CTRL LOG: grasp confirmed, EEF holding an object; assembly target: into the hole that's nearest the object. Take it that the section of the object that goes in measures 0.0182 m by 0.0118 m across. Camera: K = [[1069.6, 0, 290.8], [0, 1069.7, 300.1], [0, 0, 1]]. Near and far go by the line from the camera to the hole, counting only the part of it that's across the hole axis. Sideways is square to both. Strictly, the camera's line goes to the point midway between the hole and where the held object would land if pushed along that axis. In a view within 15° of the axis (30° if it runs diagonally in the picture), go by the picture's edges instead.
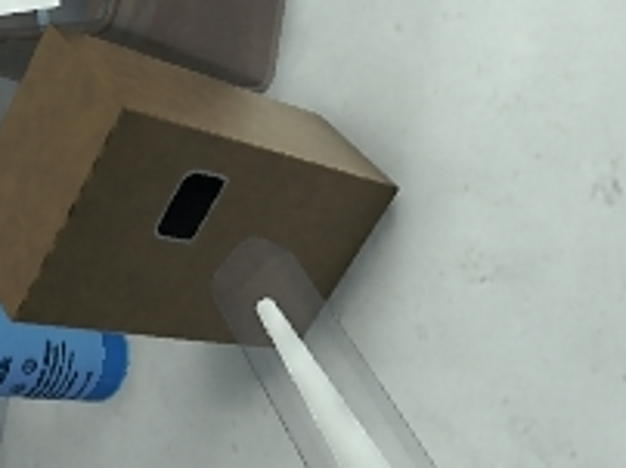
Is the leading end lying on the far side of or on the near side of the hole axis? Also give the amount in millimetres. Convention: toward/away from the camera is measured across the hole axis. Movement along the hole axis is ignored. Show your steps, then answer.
Leading end at (243, 261), hole at (190, 206)
Gap along the axis ≈ 32.4 mm
Pushed straight in, it lands at (175, 183)
Its miss has a component of 27.5 px to the near side
Scale that way ≈ 2.9 px/mm
Offset = 27.5 / 2.9 = 9.5 mm
Final answer: 9.5 mm to the near side
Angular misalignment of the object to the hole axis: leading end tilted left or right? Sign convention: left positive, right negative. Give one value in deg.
-6
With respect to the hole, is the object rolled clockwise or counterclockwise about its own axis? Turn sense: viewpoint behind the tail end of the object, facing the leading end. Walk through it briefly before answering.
Across its leading end, its midline runs from (224, 283) to (261, 239)
Matched to the hole, that would run from (228, 285) to (258, 237)
So it's rolled about 10° clockwise
Final answer: Clockwise
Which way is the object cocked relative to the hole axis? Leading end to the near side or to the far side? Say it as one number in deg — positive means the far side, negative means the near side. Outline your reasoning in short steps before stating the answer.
If it were straight, the object would be seen about 50° from end-on
It's seen about 42° from end-on
Its tail end leans 50 - 42 = 8° to the near side, so its leading end points to the far side
Final answer: 8
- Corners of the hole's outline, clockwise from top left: (188, 170), (226, 179), (191, 241), (152, 233)
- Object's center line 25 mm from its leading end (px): (285, 330)
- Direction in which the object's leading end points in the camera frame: [-0.38, -0.59, 0.71]
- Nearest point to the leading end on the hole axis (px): (256, 284)
